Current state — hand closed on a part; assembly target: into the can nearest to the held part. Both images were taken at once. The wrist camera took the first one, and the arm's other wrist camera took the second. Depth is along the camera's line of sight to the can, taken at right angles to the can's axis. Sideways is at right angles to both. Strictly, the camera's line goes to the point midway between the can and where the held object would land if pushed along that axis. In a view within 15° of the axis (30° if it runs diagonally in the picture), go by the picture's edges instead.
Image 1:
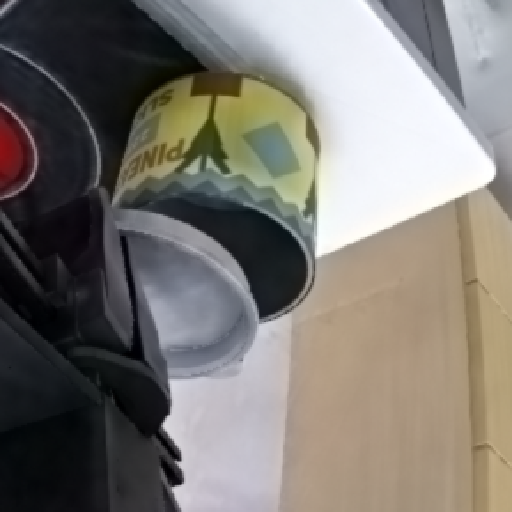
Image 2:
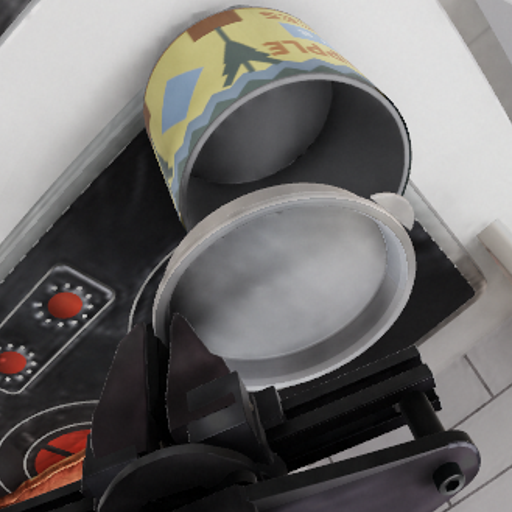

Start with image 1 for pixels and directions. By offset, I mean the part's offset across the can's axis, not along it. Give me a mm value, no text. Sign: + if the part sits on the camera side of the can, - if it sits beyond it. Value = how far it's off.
8
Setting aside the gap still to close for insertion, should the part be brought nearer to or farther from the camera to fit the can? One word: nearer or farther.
farther
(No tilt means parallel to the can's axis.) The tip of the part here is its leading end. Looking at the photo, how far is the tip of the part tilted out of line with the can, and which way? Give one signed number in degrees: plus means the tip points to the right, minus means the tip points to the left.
3.4°
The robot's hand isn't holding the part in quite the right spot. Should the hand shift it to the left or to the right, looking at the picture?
It should shift it to the right.
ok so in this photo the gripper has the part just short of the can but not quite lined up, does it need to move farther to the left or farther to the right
farther to the right
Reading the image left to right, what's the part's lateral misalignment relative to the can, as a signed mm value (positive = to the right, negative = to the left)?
-16 mm
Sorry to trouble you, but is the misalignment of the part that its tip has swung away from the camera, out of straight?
Yes
